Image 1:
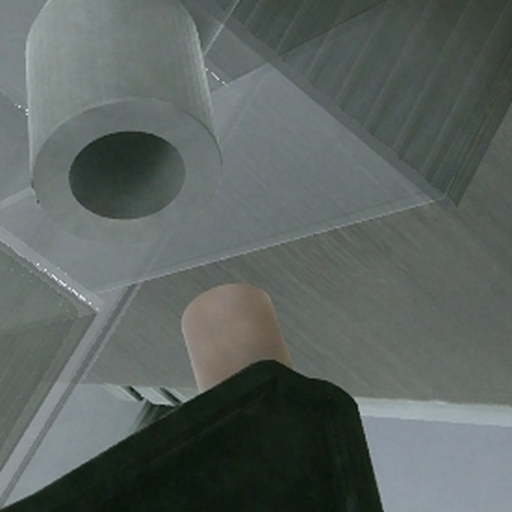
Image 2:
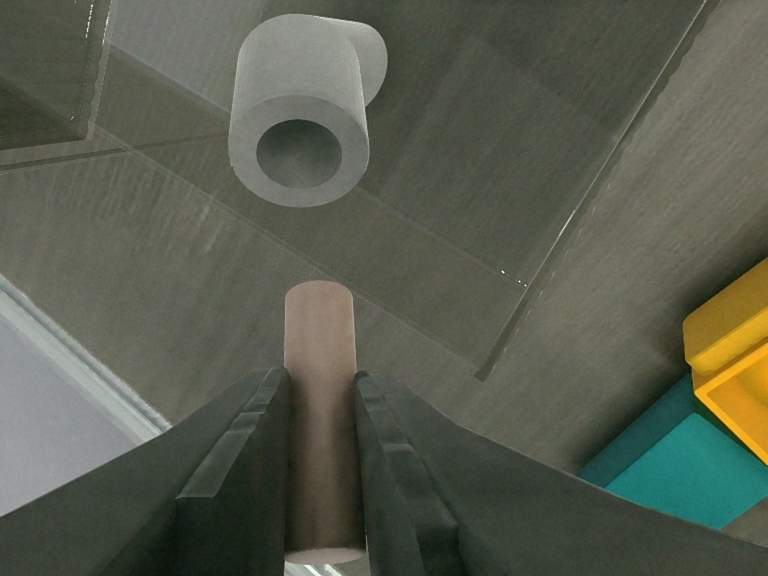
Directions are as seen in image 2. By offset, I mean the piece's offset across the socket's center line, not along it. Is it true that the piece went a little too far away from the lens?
Yes

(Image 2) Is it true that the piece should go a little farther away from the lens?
No

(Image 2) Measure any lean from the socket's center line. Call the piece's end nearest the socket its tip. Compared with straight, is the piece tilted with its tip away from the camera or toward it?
It's tilted with its tip toward the camera.

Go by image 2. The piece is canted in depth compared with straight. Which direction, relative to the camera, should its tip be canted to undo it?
Away from the camera

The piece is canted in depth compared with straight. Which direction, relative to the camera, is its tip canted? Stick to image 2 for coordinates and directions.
Toward the camera

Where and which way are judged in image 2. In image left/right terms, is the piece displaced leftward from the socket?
No

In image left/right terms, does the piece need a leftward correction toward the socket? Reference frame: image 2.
Yes
